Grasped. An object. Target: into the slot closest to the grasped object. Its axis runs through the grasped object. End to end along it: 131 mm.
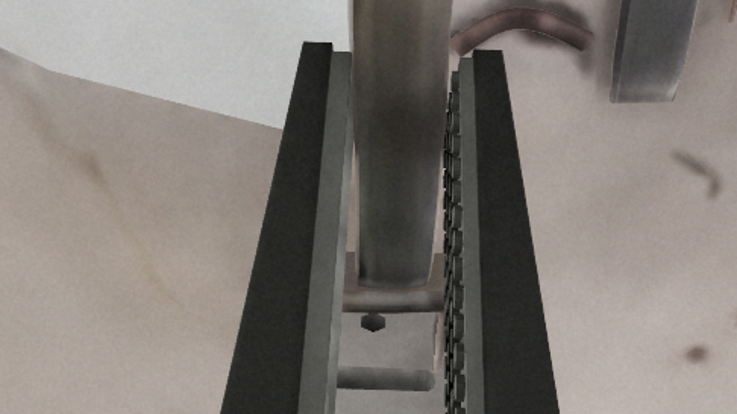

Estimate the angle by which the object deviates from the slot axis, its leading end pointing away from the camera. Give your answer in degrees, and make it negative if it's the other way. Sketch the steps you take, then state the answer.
Leading end at [383, 369]
50 mm back along its center line: [388, 208]
If it were straight, that would be at [395, 192]
The difference has a component of 15.6 px toward the camera
At about 3.1 px/mm, that's 15.6 / 3.1 = 5.0 mm
Its back end leans asin(5.0 / 50) = 6° that way, so its leading end points away from the camera
Answer: +6
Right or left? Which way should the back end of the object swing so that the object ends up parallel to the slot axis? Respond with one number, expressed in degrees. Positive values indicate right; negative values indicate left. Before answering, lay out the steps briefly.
Leading end at [383, 369]
50 mm back along its center line: [388, 208]
If it were straight, that would be at [395, 192]
The difference has a component of 5.6 px left
At about 5.31 px/mm, that's 5.6 / 5.31 = 1.1 mm
Its back end leans asin(1.1 / 50) = 1° that way, so its leading end points right
Answer: +1
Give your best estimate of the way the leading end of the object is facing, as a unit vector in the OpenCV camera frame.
[-0.03, 0.72, 0.69]
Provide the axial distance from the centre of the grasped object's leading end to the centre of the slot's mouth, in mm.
3.1 mm
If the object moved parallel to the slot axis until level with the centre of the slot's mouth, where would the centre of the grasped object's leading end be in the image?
[382, 379]
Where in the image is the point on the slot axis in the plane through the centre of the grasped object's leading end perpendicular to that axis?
[371, 369]
